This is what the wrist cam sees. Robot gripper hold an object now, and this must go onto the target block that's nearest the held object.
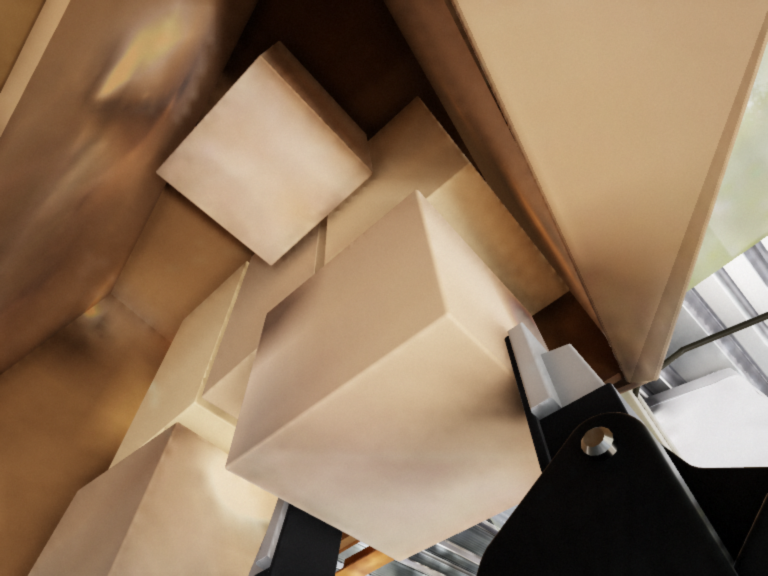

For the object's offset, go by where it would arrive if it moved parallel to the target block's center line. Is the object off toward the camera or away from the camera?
away from the camera

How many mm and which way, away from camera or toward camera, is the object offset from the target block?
3.2 mm away from the camera.

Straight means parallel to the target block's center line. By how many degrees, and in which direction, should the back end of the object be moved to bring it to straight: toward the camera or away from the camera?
2°, toward the camera

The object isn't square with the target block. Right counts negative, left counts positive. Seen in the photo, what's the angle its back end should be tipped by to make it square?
-2°

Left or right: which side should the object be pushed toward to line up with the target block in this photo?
right
